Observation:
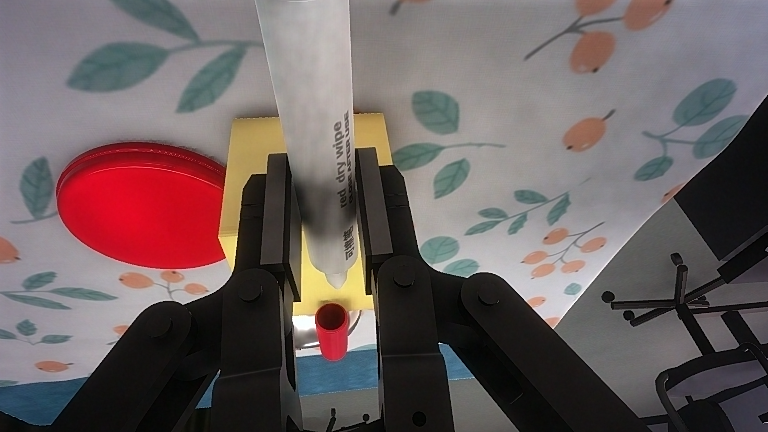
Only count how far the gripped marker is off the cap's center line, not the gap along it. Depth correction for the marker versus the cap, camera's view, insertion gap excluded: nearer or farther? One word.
farther
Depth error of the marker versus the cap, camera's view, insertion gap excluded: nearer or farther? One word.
nearer
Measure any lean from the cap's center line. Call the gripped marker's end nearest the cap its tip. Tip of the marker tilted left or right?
Right
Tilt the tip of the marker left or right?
Left
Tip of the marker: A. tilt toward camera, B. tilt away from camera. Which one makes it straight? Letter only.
A
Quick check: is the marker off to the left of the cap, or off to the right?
It's off to the right.
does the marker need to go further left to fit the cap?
yes
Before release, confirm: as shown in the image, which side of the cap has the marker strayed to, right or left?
Right
